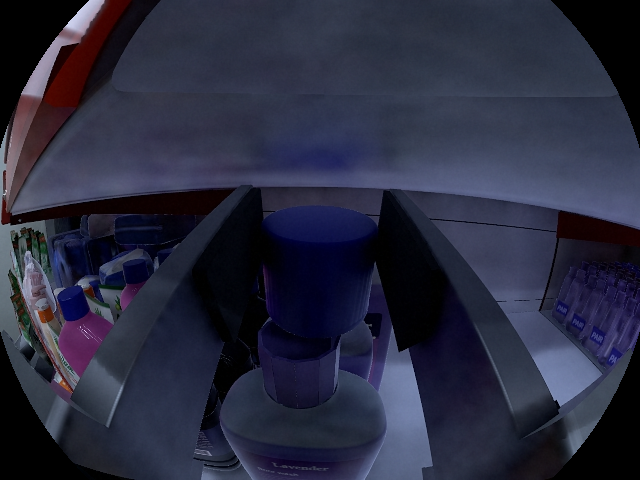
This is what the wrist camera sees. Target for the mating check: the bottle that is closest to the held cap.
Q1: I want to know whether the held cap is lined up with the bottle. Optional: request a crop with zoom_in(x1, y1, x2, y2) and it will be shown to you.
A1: zoom_in(210, 210, 440, 440)
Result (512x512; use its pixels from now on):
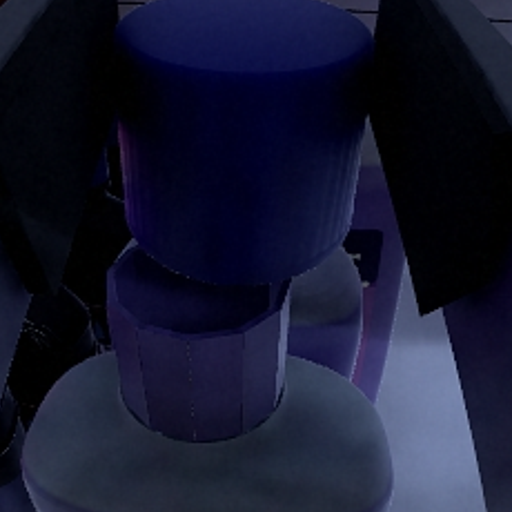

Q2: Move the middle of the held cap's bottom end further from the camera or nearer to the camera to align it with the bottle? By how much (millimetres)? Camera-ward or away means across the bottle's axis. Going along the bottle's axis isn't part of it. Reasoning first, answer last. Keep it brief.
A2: Leading end at (238, 203), bottle at (196, 278)
Gap along the axis ≈ 13.4 mm
Pushed straight on, it lands at (238, 265)
Its miss has a component of 12.3 px further from the camera
Scale that way ≈ 3.13 px/mm
Offset = 12.3 / 3.13 = 3.9 mm
So: 3.9 mm nearer

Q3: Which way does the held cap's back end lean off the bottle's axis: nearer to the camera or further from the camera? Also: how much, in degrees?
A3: 11° nearer

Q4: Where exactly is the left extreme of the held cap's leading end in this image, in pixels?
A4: (126, 201)

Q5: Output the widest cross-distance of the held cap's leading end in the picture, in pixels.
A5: 225

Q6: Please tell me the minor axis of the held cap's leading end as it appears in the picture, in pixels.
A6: 143

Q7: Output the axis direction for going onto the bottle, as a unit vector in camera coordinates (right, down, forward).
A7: [-0.01, 0.98, 0.22]

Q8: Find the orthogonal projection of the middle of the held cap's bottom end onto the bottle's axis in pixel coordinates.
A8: (194, 214)
